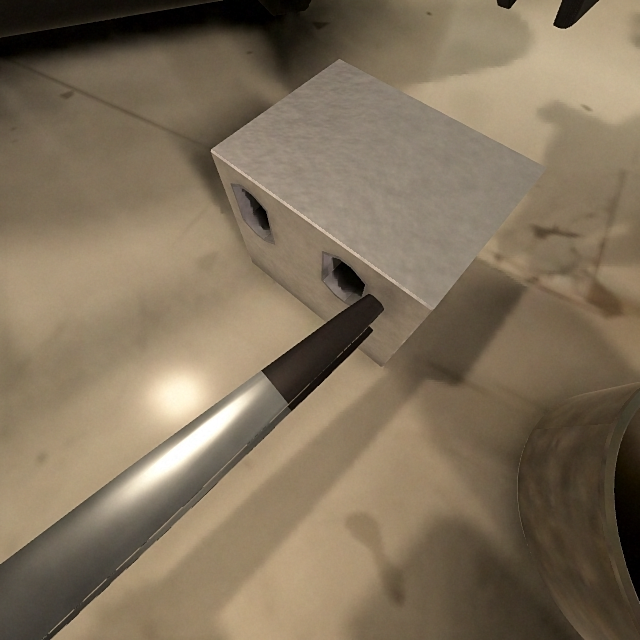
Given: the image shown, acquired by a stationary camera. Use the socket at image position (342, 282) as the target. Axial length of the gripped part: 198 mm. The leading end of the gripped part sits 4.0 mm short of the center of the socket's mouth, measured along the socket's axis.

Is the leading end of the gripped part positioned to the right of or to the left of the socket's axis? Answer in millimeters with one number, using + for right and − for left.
11.3

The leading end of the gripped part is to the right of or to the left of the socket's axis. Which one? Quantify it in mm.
Right, 11.3 mm

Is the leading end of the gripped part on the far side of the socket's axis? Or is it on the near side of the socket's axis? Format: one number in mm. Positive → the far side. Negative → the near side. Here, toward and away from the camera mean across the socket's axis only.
-6.4

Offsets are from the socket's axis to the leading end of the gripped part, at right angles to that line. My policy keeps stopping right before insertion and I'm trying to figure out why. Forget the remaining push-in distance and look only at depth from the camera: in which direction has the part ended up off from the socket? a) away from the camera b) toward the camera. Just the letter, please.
b

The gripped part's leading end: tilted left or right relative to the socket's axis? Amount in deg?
Right, 8 degrees

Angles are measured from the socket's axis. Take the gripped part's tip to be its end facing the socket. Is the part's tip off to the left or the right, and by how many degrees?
The right, 8°

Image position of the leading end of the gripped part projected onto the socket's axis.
(332, 292)

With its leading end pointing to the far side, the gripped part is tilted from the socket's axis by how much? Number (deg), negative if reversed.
1

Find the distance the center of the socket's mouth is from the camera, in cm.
8.4 cm

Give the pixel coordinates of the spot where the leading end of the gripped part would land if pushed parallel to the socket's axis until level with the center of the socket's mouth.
(380, 303)

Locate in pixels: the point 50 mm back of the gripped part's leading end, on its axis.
(200, 457)

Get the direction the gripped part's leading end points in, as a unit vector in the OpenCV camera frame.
[0.75, -0.59, 0.29]

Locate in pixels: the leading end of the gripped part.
(370, 314)
